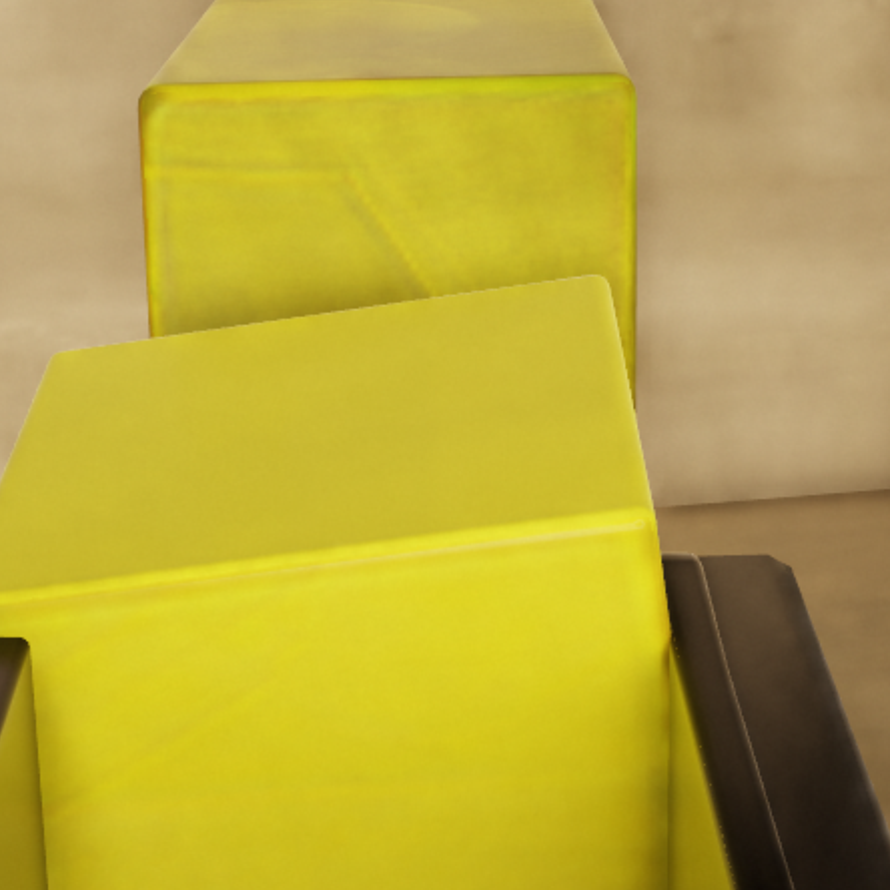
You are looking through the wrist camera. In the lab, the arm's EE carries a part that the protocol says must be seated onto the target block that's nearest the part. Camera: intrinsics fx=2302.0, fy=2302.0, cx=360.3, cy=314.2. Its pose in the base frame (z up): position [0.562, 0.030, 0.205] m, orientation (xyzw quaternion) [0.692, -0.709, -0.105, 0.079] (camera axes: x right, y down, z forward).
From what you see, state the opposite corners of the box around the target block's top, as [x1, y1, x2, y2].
[131, 74, 639, 557]
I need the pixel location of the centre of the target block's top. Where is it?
(391, 323)
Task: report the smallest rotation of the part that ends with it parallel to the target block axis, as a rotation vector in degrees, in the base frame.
[0, 6, 0]
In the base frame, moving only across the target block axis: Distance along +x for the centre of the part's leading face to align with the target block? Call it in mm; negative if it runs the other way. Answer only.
8.9
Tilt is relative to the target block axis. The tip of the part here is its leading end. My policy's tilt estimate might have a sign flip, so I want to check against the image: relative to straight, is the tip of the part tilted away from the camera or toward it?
The tip is tilted toward the camera.
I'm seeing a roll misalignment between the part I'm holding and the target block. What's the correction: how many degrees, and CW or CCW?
8° CW
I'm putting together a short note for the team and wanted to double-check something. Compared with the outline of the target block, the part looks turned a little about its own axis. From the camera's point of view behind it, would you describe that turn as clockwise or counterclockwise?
Counterclockwise
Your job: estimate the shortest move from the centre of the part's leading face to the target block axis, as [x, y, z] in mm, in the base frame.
[8.9, -1.1, 0.0]
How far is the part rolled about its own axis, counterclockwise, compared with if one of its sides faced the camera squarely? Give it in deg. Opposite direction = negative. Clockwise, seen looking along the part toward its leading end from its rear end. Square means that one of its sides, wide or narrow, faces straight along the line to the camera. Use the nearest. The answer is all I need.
12
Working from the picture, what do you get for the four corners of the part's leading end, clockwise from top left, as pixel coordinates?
(47, 349), (606, 268), (672, 752), (155, 817)
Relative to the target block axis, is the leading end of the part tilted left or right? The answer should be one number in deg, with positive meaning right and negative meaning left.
-1
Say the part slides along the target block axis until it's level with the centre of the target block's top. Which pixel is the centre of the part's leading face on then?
(377, 467)
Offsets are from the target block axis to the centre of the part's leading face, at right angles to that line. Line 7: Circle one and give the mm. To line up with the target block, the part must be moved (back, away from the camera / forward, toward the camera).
Forward, toward the camera, 9.0 mm
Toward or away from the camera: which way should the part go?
Toward the camera
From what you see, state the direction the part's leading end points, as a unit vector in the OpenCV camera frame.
[0.03, -0.37, 0.93]
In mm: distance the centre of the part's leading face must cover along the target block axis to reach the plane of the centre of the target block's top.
15.0 mm
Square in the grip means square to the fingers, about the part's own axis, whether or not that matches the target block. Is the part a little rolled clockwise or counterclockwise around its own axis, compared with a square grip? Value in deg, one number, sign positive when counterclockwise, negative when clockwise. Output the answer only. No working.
9
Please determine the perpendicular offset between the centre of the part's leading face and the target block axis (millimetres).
9.0 mm
